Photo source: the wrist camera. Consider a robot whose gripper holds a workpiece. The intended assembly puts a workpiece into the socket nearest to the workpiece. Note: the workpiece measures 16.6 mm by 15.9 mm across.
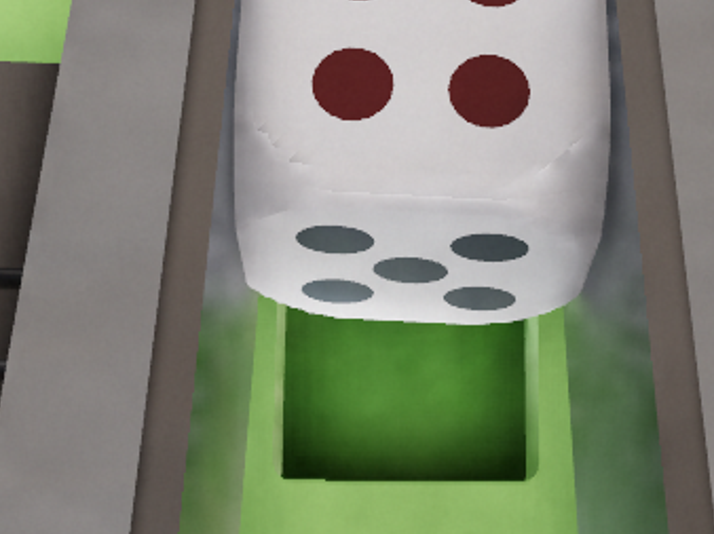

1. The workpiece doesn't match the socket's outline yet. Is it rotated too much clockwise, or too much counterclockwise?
It's rotated too much clockwise.
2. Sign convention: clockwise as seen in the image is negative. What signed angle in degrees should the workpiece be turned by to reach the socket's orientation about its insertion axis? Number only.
2
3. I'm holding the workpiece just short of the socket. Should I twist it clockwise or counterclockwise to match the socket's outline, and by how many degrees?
Counterclockwise, 2 degrees.
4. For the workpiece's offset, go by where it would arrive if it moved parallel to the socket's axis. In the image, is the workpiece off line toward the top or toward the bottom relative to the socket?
Toward the top
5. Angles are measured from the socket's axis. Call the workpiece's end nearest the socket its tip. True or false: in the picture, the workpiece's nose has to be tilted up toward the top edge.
True
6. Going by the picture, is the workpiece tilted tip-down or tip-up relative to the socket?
tip-down
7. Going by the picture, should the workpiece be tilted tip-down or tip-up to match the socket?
tip-up
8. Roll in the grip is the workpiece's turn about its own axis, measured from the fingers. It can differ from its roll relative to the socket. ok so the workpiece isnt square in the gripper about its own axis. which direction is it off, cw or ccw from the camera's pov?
cw
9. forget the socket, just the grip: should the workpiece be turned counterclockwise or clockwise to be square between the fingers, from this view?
counterclockwise
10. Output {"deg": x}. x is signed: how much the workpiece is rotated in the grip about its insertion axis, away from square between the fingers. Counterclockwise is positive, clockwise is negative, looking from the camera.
{"deg": -2}
